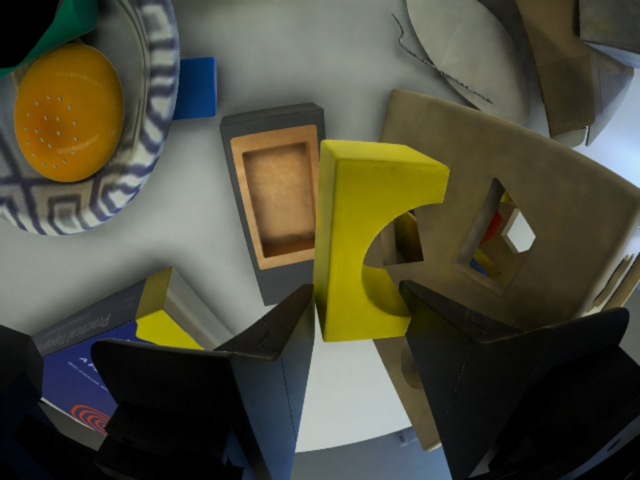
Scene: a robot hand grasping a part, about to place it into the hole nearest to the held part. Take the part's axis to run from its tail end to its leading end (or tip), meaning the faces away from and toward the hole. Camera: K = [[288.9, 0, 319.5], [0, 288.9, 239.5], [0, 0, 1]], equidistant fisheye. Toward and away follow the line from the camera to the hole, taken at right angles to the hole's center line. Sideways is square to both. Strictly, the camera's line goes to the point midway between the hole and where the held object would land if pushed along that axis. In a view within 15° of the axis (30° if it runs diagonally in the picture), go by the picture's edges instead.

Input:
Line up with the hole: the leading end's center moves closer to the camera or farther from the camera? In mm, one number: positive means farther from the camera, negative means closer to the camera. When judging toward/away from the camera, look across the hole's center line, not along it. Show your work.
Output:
Leading end at (356, 223), hole at (284, 204)
Gap along the axis ≈ 48.5 mm
Pushed straight in, it lands at (323, 174)
Its miss has a component of 10.4 px closer to the camera
Scale that way ≈ 1.75 px/mm
Offset = 10.4 / 1.75 = 5.9 mm
Answer: 5.9
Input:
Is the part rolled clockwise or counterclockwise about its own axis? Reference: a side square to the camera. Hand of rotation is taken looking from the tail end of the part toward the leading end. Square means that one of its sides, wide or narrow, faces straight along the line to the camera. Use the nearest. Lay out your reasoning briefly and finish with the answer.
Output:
Across its leading end, its midline runs from (315, 223) to (393, 223)
Square to the camera, that would run from (320, 242) to (392, 204)
So it's rolled about 31° clockwise
Answer: Clockwise
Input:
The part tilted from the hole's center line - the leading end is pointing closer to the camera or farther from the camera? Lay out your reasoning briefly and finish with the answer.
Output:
If it were straight, the part would be seen about 38° from end-on
It's seen about 30° from end-on
Its tail end leans 38 - 30 = 8° closer to the camera, so its leading end points farther from the camera
Answer: Farther
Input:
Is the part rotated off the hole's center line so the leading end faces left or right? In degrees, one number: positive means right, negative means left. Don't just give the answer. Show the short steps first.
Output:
Leading end at (356, 223)
20 mm back along its center line: (370, 252)
If it were straight, that would be at (377, 256)
The difference has a component of 5.2 px left
At about 3.21 px/mm, that's 5.2 / 3.21 = 1.6 mm
Its tail end leans asin(1.6 / 20) = 5° that way, so its leading end points right
Answer: 5
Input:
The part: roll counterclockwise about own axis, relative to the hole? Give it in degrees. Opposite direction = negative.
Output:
-8
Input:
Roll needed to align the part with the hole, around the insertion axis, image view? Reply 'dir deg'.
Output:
ccw 8
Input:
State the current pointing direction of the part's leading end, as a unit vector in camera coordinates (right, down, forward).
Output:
[-0.12, -0.49, 0.86]
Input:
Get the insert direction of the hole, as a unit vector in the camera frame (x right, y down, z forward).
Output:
[-0.24, -0.55, 0.80]
